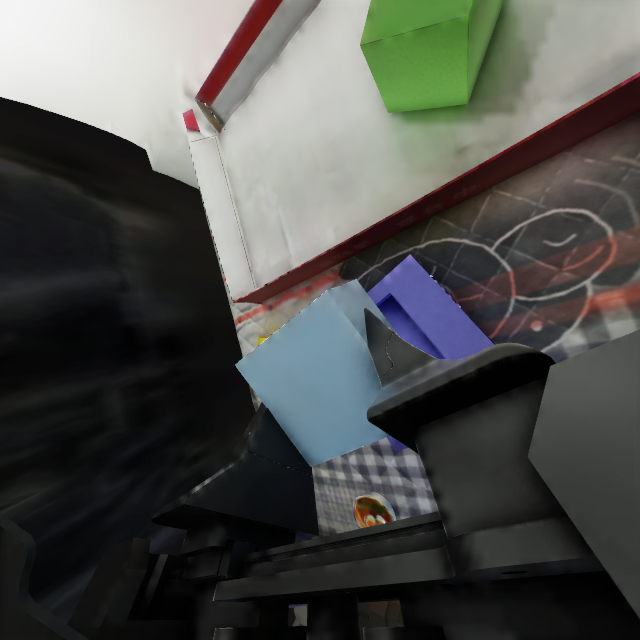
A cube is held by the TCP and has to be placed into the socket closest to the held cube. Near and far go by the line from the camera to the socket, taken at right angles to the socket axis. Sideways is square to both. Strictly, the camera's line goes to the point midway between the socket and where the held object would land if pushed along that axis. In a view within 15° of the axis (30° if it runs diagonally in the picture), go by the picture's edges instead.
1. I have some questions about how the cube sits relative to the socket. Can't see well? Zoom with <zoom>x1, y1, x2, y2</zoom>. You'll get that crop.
<zoom>130, 150, 470, 490</zoom>
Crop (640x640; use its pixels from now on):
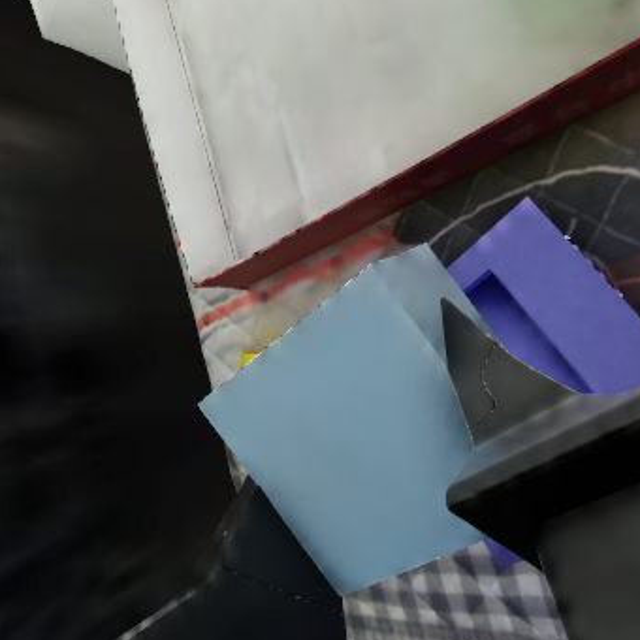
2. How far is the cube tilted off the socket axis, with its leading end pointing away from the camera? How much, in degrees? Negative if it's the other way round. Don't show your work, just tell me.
7
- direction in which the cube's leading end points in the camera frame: [0.33, -0.24, 0.91]
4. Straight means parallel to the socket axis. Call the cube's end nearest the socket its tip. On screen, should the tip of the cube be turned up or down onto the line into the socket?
down
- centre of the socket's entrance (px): (478, 374)
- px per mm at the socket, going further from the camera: 2.3
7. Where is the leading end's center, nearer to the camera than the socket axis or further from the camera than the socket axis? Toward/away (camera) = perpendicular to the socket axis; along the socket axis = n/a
further
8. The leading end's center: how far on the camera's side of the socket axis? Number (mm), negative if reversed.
-5
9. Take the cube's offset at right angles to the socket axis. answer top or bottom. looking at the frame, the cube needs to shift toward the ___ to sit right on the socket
bottom
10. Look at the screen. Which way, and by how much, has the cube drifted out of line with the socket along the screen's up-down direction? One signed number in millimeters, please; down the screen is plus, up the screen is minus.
-15 mm
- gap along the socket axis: 43 mm
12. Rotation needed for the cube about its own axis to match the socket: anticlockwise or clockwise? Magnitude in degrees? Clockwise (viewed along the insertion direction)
anticlockwise, 5 deg
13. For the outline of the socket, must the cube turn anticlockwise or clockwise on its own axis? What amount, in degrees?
anticlockwise, 5 deg
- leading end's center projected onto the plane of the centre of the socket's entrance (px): (453, 347)
